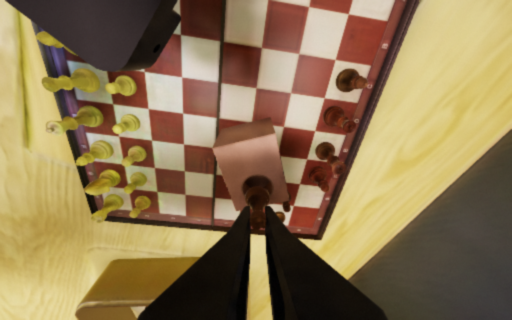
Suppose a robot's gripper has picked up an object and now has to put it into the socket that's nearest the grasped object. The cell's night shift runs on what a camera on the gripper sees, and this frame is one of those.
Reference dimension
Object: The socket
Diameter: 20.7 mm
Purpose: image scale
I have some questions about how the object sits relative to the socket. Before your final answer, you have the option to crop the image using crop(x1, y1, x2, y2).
crop(210, 150, 310, 250)
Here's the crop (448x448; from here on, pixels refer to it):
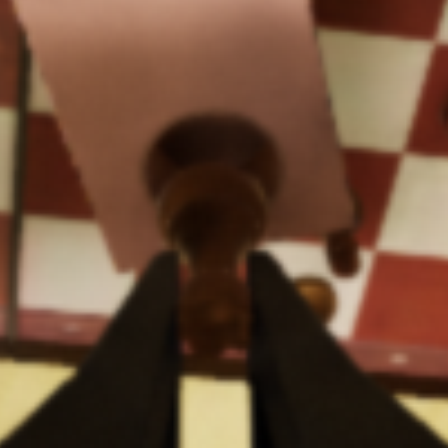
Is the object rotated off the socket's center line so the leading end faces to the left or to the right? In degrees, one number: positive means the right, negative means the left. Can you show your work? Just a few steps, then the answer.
Leading end at [212, 206]
20 mm back along its center line: [214, 304]
If it were straight, that would be at [215, 306]
The difference has a component of 0.6 px to the left
At about 8.16 px/mm, that's 0.6 / 8.16 = 0.1 mm
Its tail end leans asin(0.1 / 20) = 0° that way
=> 0
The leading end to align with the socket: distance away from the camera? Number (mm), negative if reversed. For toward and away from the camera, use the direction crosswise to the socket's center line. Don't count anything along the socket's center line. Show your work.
Leading end at [212, 206], socket at [212, 172]
Gap along the axis ≈ 8.4 mm
Pushed straight in, it lands at [211, 172]
Its miss has a component of 0.6 px nearer to the camera
Scale that way ≈ 5.45 px/mm
Offset = 0.6 / 5.45 = 0.1 mm
=> 0.1
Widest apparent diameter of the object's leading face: 108 px
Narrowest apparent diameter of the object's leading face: 88 px
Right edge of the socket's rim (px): [280, 170]
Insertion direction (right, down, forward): [-0.01, -0.45, 0.89]
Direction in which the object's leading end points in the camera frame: [-0.01, -0.43, 0.90]
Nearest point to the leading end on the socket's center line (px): [213, 206]
